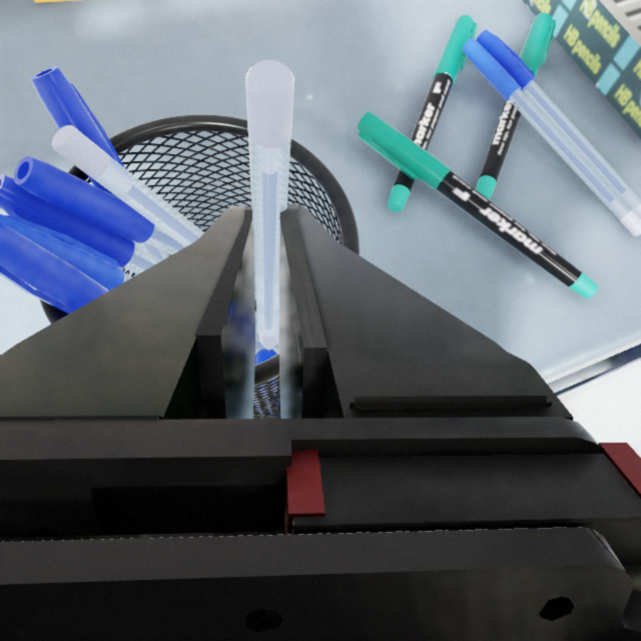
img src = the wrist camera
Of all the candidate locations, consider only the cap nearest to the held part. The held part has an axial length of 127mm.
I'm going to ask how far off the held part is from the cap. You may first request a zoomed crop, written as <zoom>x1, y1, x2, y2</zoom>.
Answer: <zoom>210, 300, 320, 410</zoom>
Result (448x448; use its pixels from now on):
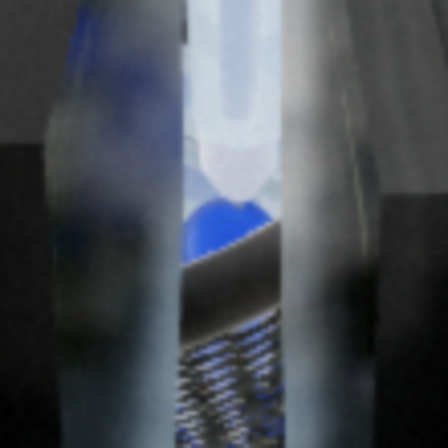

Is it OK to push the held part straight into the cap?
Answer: Not yet. Move the held part 2.9 mm closer to the camera. Then guide it straight in.

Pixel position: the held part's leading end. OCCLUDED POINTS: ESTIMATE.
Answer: (238, 208)

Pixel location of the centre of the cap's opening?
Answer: (229, 245)

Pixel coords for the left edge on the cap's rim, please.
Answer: (186, 246)

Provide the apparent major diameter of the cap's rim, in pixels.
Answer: 84

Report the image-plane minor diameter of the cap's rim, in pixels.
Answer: 79

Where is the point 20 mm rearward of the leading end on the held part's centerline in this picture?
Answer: (238, 126)

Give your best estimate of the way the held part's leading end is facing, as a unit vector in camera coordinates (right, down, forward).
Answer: [-0.09, 0.38, 0.92]

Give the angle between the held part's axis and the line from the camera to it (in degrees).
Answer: 19.2

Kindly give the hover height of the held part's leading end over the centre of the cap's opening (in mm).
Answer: 1.9

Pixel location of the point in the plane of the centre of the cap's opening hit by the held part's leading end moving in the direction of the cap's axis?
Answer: (238, 215)

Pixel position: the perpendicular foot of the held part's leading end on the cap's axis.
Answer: (229, 239)
